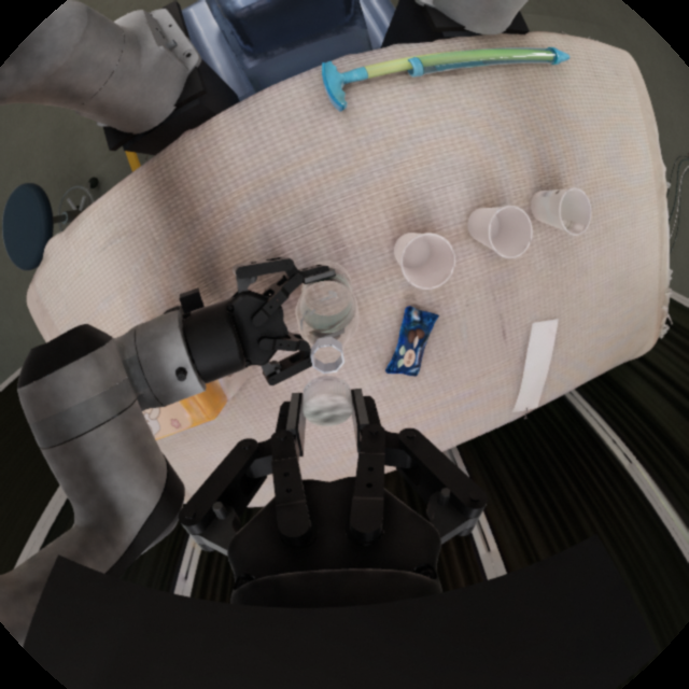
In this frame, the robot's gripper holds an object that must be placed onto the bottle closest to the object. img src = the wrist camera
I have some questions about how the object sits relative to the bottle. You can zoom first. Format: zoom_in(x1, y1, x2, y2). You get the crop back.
zoom_in(270, 300, 400, 430)
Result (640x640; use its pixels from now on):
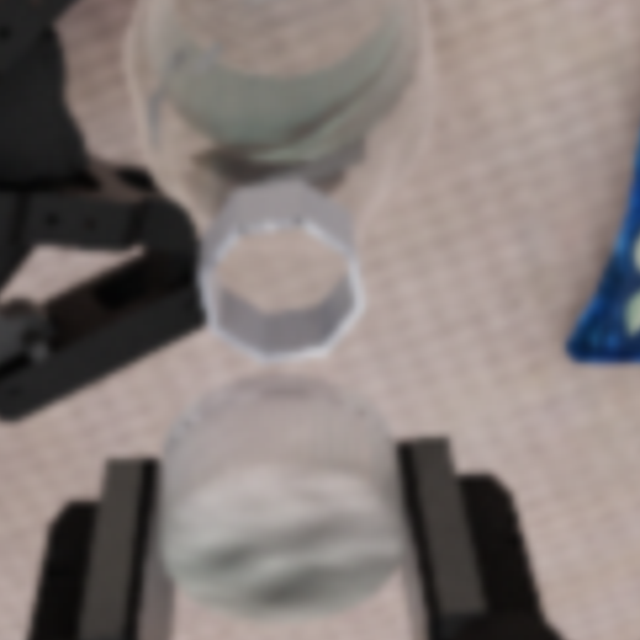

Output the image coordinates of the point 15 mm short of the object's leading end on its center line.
[283, 544]

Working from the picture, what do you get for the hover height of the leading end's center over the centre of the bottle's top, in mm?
36.7 mm

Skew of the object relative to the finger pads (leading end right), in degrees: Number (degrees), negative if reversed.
0

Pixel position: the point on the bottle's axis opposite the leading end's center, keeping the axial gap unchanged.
[281, 431]

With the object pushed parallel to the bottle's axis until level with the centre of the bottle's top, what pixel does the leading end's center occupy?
[279, 316]

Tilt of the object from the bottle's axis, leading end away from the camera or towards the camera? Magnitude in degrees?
Towards, 12 degrees

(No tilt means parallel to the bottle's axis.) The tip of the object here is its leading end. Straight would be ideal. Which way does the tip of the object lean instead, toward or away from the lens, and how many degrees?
Toward the lens, 12°

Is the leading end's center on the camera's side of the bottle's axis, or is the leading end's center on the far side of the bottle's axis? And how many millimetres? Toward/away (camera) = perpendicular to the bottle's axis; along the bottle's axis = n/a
Far side, 4.2 mm

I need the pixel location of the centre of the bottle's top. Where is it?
[281, 292]

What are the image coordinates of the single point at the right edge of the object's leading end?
[395, 453]

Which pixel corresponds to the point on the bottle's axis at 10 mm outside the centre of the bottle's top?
[281, 326]

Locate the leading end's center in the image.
[279, 456]

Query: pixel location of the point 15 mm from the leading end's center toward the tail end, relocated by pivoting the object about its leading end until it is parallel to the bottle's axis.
[279, 527]
